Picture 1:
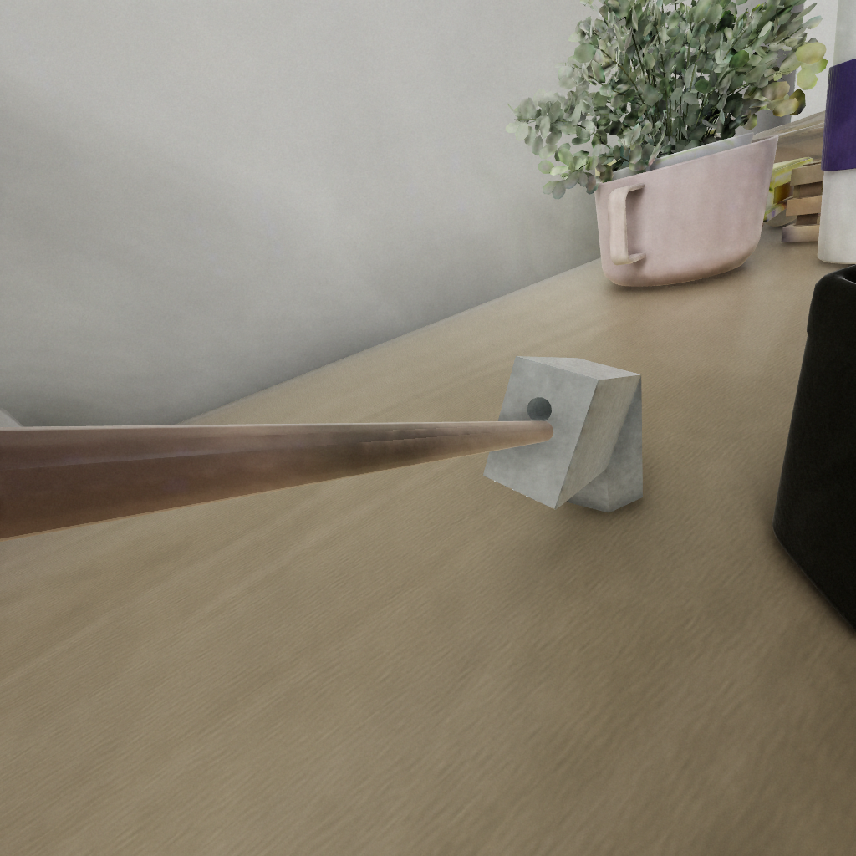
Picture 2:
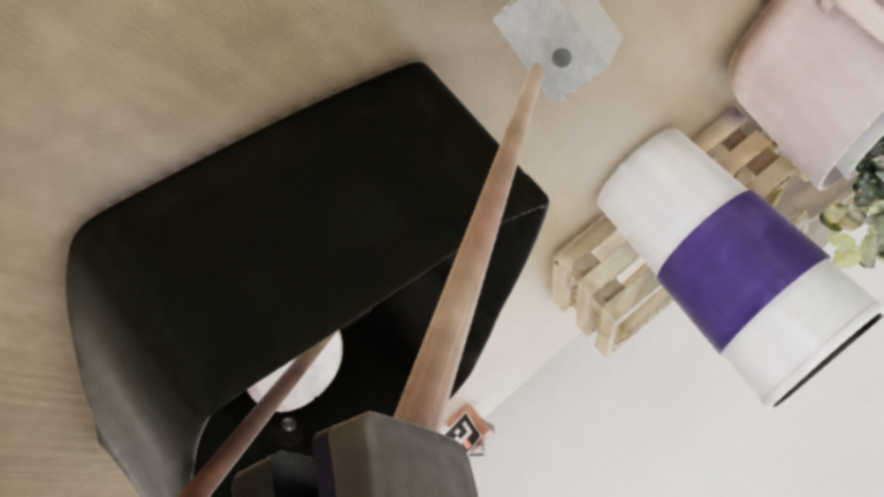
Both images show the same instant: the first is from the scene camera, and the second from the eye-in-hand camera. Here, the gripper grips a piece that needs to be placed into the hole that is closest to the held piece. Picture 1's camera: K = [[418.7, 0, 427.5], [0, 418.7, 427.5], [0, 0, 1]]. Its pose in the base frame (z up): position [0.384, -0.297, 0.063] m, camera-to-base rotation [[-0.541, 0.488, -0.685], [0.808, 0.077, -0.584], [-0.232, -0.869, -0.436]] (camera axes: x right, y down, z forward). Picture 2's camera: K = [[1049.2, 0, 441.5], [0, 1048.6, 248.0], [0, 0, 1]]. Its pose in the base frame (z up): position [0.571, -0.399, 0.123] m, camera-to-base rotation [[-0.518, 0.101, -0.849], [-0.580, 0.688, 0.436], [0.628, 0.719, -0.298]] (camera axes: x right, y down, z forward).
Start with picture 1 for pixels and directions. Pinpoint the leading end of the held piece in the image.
(544, 431)
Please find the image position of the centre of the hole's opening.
(539, 409)
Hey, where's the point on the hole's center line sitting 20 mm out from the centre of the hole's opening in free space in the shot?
(496, 420)
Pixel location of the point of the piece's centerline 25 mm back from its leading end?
(486, 436)
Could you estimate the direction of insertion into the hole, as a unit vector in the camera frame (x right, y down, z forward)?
[0.59, -0.12, 0.80]
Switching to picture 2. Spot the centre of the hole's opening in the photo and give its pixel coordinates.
(561, 57)
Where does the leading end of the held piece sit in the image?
(537, 69)
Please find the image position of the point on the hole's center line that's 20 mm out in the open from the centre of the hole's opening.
(550, 73)
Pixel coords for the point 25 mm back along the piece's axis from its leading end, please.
(527, 99)
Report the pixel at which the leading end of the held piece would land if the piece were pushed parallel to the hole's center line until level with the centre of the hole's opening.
(542, 62)
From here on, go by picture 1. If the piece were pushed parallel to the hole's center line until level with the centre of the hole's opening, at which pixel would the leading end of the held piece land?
(559, 425)
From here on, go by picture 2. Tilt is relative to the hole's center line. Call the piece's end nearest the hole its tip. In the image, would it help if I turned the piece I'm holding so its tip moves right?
Yes
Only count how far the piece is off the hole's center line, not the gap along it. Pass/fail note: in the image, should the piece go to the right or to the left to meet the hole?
To the right
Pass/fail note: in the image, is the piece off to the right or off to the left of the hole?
Off to the left
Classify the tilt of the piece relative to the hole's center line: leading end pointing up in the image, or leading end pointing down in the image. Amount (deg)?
4.9° up
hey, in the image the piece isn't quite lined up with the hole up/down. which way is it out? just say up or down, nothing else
down
